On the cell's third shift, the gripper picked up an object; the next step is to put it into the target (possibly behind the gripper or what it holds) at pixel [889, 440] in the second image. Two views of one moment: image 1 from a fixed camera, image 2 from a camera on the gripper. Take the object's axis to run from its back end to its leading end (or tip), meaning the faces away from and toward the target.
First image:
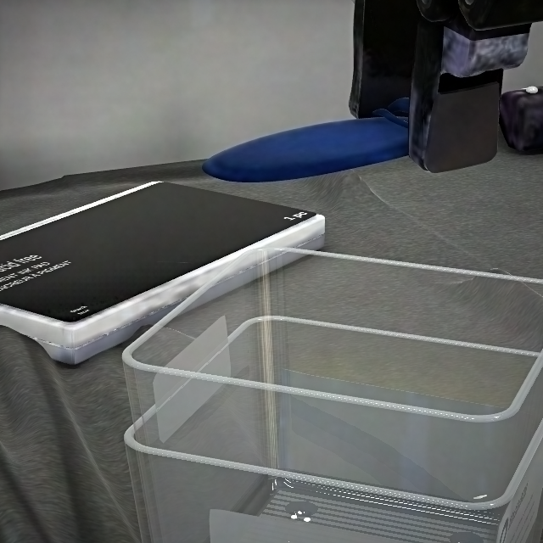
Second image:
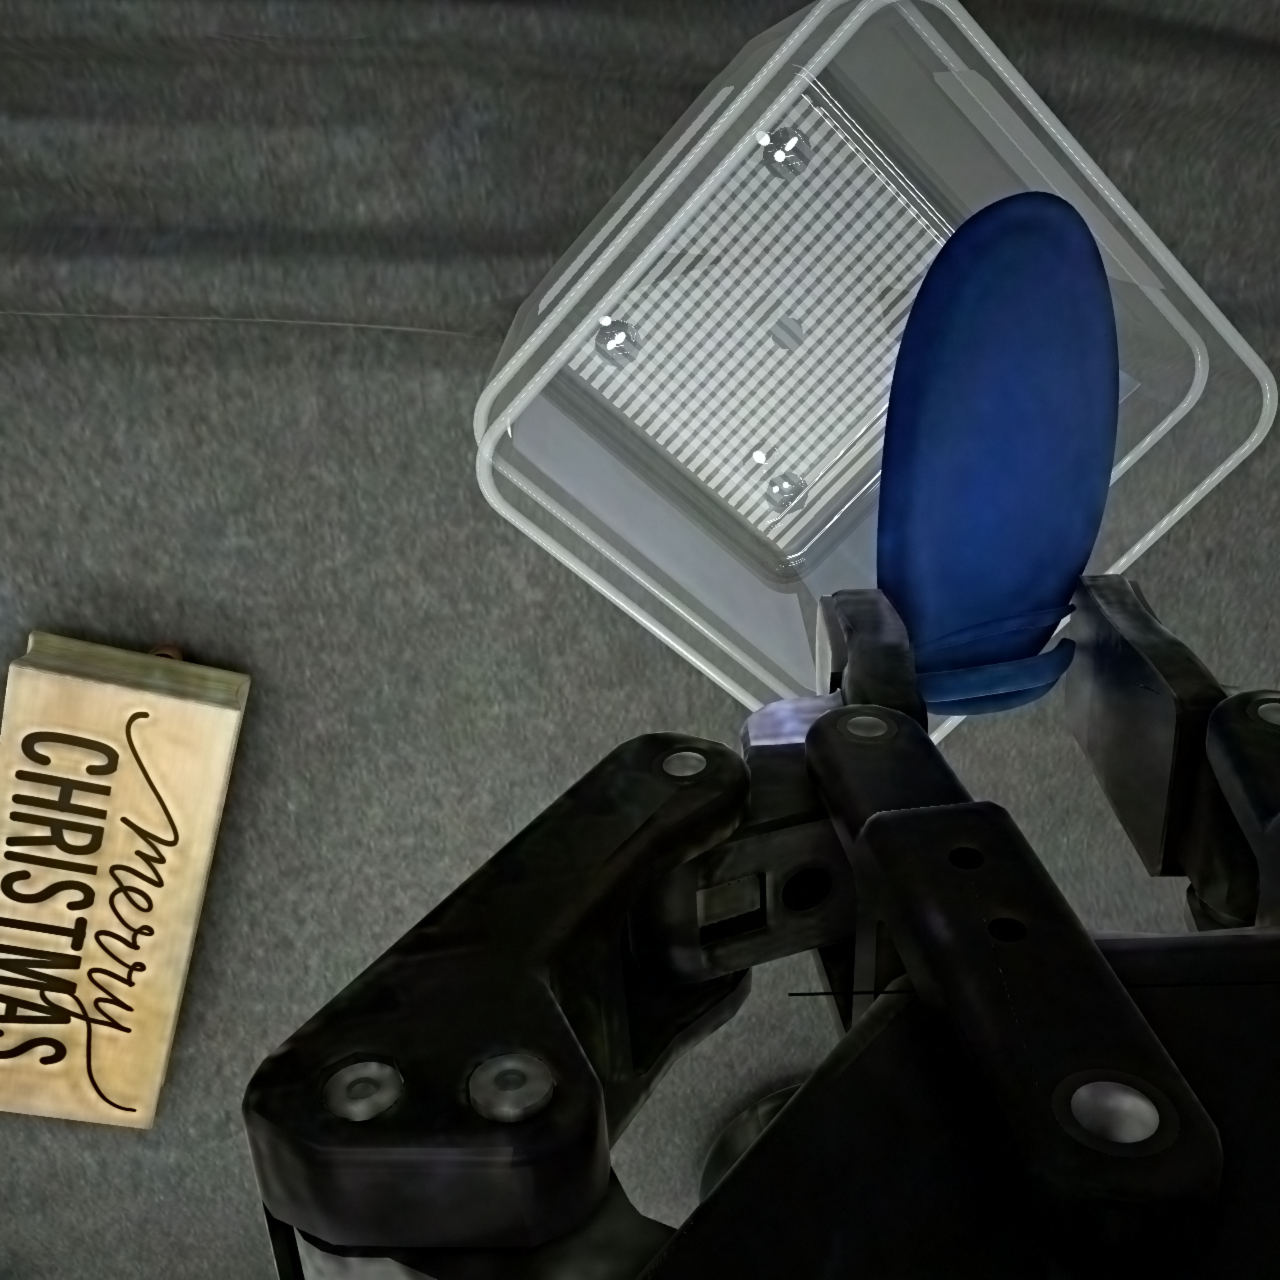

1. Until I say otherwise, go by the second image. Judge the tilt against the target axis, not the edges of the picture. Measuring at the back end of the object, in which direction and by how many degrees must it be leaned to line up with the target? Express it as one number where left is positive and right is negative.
-8°

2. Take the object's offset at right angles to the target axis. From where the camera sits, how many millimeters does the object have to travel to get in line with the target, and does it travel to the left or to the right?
2 mm, to the right

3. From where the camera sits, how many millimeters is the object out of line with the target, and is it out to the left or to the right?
2 mm, to the left

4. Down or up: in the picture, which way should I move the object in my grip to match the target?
down

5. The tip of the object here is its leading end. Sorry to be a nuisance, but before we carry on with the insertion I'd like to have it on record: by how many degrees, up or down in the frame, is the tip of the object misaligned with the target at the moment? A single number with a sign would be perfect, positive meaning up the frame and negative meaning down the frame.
-7°

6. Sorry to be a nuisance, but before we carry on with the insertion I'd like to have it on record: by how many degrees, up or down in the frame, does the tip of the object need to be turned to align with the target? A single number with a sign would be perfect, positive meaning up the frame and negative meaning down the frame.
+7°
